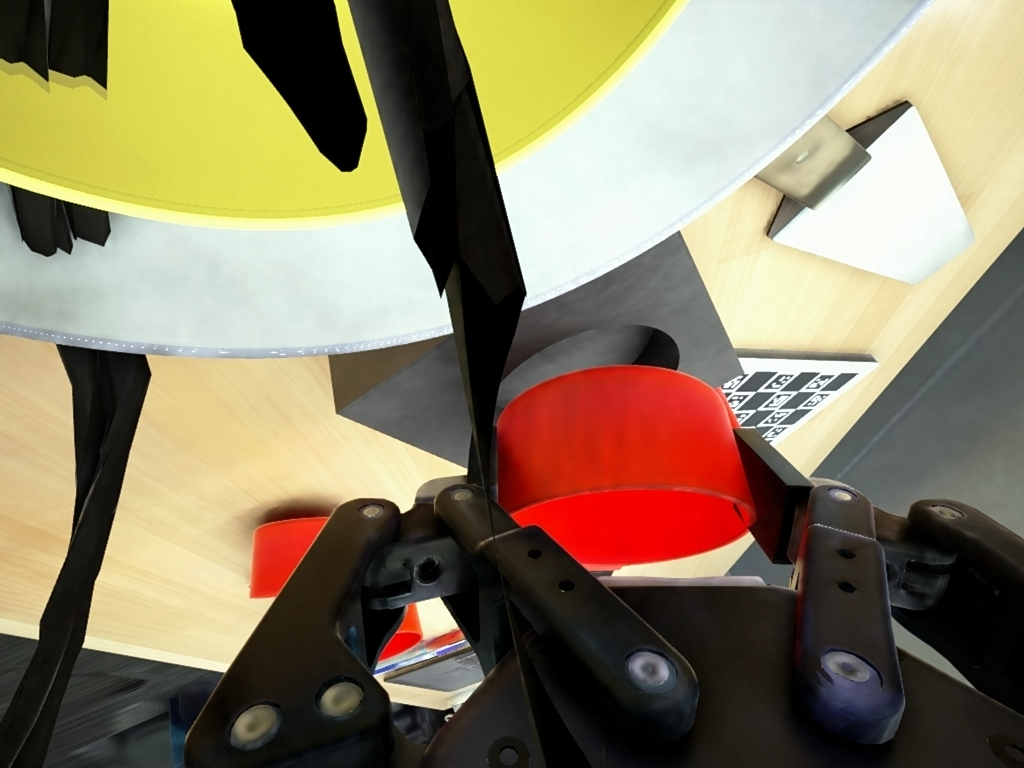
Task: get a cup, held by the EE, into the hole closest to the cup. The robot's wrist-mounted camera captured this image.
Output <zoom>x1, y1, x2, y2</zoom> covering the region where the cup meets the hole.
<zoom>260, 40, 800, 580</zoom>
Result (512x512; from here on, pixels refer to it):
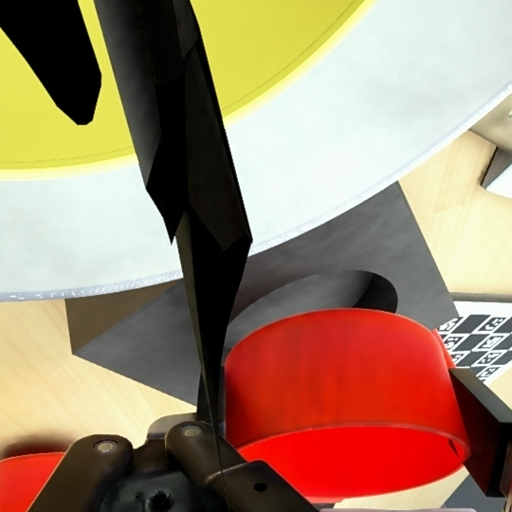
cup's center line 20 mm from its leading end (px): (335, 419)
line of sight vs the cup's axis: 62°
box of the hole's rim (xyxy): [213, 270, 397, 390]
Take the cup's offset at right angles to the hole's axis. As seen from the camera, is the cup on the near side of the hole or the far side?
near
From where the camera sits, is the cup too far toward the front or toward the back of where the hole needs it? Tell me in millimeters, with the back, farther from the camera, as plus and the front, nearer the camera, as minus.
-21.7 mm
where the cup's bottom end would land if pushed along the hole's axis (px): (302, 306)
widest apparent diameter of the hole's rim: 197 px
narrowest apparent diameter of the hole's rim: 98 px
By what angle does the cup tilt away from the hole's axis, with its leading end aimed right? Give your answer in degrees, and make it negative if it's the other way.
16
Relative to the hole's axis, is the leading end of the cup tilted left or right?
right
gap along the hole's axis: 24.8 mm
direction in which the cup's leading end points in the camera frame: [-0.01, -0.85, 0.53]
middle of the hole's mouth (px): (306, 337)
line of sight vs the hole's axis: 60°
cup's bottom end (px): (329, 363)
